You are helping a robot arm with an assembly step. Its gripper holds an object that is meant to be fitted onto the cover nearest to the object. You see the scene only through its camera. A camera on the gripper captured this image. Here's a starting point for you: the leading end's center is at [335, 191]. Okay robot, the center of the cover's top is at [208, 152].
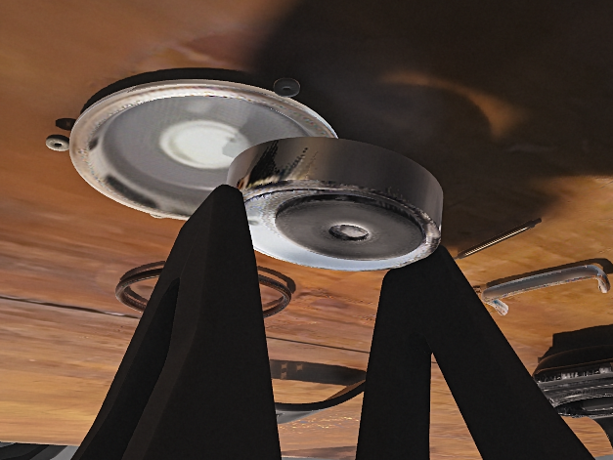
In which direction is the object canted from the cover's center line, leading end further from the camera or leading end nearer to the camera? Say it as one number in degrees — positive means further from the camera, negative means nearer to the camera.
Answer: 0

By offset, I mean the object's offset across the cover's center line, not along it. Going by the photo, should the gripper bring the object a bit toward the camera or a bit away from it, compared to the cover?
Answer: A bit toward the camera, 5.0 mm.

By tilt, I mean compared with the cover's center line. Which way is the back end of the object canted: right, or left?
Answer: It's canted left.

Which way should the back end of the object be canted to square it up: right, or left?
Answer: It should be canted right.
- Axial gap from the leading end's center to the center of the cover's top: 3.9 mm
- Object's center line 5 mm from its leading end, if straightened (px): [336, 219]
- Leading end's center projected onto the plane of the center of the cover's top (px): [335, 169]
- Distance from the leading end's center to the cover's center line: 20.8 mm
